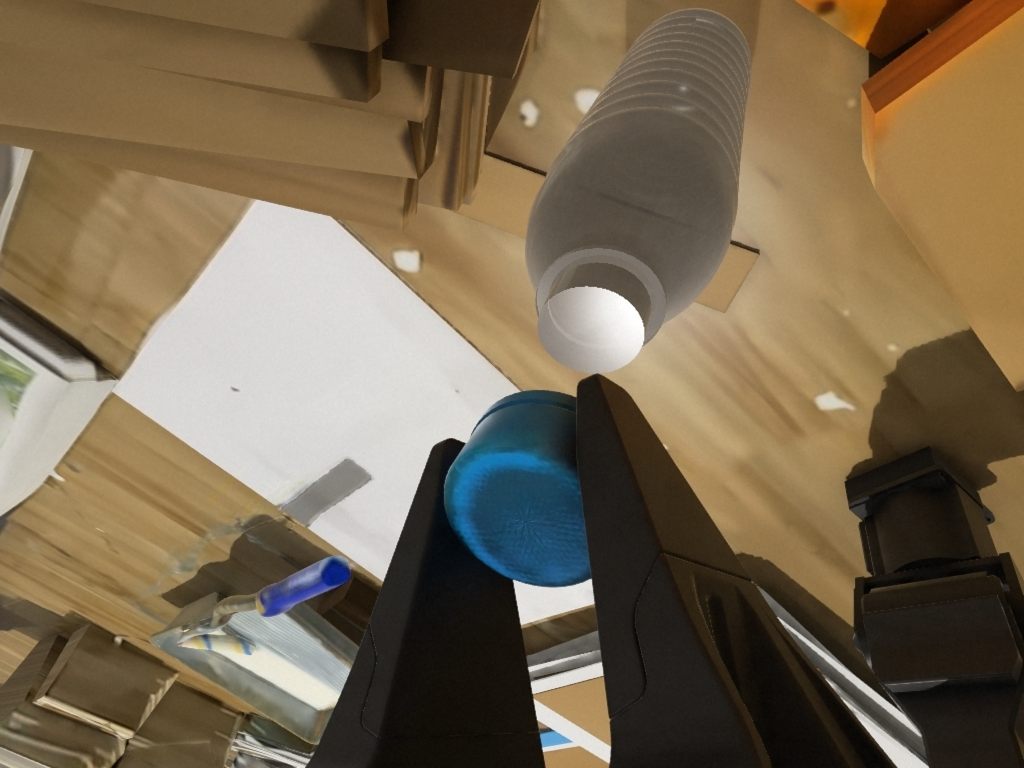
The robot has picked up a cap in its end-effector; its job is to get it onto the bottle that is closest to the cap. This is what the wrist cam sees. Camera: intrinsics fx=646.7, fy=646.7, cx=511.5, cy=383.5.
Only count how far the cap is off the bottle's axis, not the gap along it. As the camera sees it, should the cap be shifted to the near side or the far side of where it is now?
the far side

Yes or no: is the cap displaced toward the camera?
Yes

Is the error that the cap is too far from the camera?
No

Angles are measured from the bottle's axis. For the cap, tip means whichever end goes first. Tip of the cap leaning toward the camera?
No

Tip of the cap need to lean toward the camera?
Yes

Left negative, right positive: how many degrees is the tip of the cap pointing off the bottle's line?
7°

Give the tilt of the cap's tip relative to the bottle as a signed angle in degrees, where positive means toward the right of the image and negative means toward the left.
+7°

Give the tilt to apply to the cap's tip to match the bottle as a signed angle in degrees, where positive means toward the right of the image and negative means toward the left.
-7°
